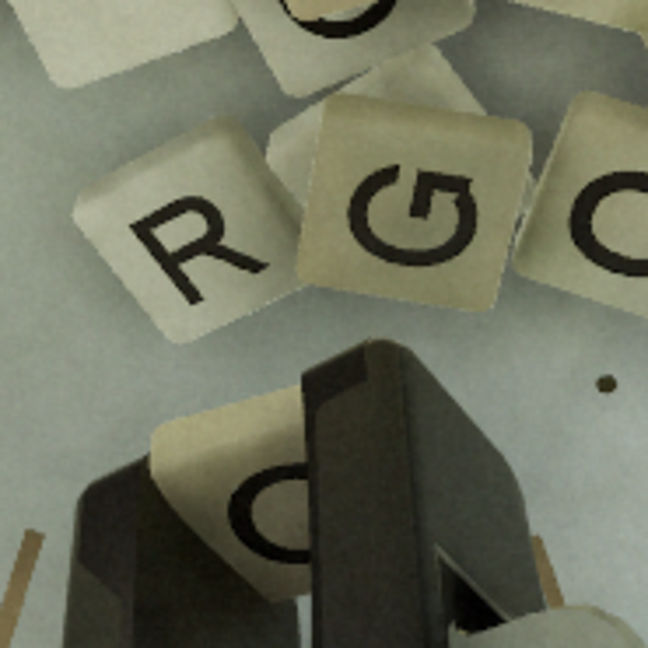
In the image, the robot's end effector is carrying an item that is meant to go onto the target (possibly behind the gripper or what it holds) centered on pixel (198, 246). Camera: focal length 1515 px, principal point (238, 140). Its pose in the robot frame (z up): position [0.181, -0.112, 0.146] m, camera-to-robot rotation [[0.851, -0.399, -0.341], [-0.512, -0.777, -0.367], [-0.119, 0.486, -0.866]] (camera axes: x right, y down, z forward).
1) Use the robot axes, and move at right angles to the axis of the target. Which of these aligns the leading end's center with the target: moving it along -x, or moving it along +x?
-x
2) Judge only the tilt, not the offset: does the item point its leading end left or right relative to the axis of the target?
Left
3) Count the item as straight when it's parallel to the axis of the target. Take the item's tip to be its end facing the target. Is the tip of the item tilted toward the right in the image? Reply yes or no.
no
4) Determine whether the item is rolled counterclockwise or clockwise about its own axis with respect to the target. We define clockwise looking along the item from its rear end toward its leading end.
Clockwise
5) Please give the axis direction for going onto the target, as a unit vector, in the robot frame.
[0.00, 0.00, -1.00]
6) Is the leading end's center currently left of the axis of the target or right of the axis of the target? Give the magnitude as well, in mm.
Right, 12.5 mm
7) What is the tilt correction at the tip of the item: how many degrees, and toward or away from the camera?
5° away from the camera
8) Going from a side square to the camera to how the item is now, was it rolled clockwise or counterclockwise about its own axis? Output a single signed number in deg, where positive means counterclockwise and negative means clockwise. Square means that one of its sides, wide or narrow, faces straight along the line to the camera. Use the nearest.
19
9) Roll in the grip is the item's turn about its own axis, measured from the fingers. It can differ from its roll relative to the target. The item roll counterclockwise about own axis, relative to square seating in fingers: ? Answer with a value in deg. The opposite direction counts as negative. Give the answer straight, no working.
-13
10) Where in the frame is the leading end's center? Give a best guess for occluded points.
(300, 471)
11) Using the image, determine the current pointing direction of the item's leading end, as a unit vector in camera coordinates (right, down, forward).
[0.00, -0.57, 0.82]
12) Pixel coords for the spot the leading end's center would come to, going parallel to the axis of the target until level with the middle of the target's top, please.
(325, 269)
